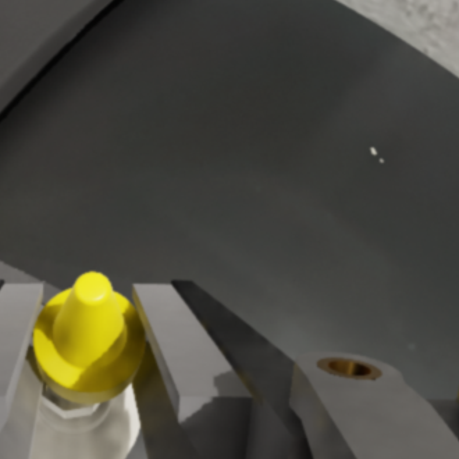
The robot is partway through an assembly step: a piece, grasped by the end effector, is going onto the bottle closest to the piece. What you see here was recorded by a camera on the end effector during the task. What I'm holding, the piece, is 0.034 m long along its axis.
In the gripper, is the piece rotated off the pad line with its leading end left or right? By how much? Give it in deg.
1 degree left

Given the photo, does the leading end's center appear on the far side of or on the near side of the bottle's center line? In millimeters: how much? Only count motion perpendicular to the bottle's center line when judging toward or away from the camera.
1.9 mm to the far side

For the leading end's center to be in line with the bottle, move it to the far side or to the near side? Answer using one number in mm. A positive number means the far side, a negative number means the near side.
-1.9
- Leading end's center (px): (88, 354)
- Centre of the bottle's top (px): (72, 374)
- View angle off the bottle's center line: 15 degrees
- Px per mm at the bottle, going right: 4.9

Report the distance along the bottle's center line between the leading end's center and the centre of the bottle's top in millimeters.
Can't tell exactly from nearly end-on: probably 5 to 18 mm. A look from the side would help.
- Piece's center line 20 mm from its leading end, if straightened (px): (90, 319)
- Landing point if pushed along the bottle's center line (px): (87, 366)
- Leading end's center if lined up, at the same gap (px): (72, 363)
